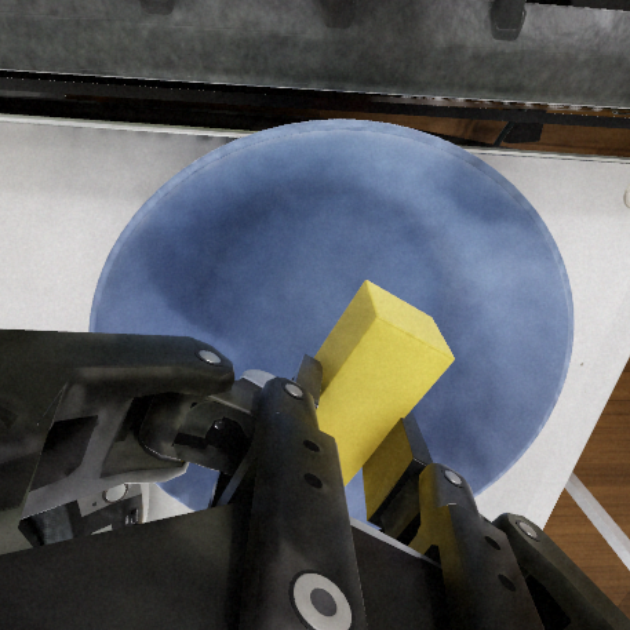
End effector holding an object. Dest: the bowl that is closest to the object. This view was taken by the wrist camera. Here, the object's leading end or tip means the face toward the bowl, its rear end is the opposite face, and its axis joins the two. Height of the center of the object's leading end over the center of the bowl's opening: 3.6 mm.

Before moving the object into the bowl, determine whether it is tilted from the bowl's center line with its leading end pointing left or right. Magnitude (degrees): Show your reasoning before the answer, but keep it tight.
Leading end at [333, 391]
20 mm back along its center line: [336, 427]
If it were straight, that would be at [338, 426]
The difference has a component of 1.7 px left
At about 3.17 px/mm, that's 1.7 / 3.17 = 0.5 mm
Its rear end leans asin(0.5 / 20) = 1° that way, so its leading end points right
So: 1° right
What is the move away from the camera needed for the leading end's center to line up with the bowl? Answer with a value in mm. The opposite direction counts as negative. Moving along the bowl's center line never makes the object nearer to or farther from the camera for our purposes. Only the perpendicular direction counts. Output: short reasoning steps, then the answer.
Leading end at [333, 391], bowl at [337, 391]
Gap along the axis ≈ 3.6 mm
Pushed straight in, it lands at [332, 385]
Its miss has a component of 7.0 px closer to the camera
Scale that way ≈ 2.29 px/mm
Offset = 7.0 / 2.29 = 3.1 mm
So: 3.1
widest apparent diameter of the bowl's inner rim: 472 px
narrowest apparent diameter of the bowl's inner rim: 406 px
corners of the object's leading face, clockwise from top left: [365, 278], [432, 317], [309, 474], [250, 452]
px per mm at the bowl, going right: 2.7
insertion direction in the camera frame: [-0.07, -0.55, 0.83]
